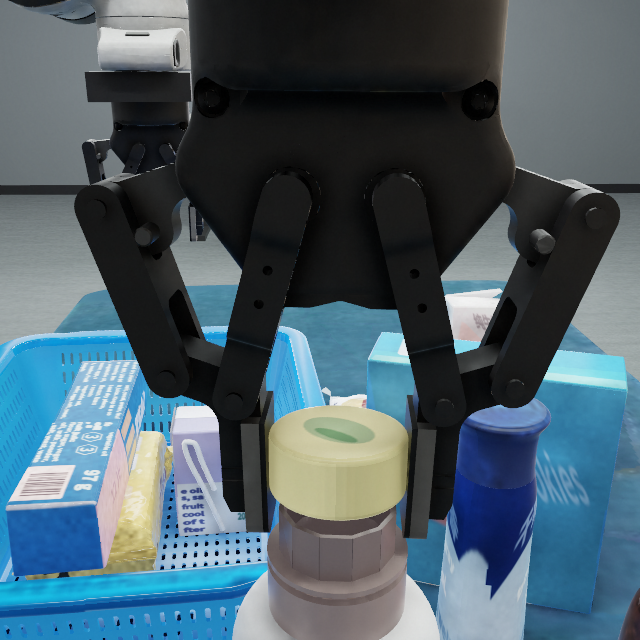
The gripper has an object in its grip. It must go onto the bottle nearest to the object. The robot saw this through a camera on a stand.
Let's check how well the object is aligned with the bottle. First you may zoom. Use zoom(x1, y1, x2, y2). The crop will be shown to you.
zoom(240, 370, 450, 580)
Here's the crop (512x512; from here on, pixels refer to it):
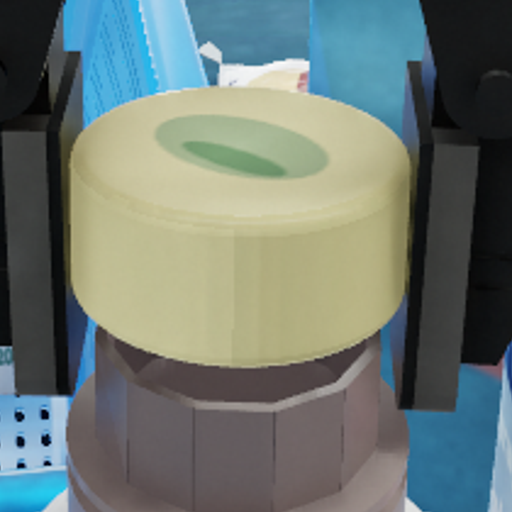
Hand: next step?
Tilt the object's back end 5° towards the camera, pivoting on its lower end. Move the object 4 mm towards the camera. Then push it straight on.
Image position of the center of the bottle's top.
[237, 320]
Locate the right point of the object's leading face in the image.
[404, 287]
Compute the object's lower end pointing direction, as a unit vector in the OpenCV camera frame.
[-0.01, 0.97, 0.26]
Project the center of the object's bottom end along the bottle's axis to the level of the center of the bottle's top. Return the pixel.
[237, 300]
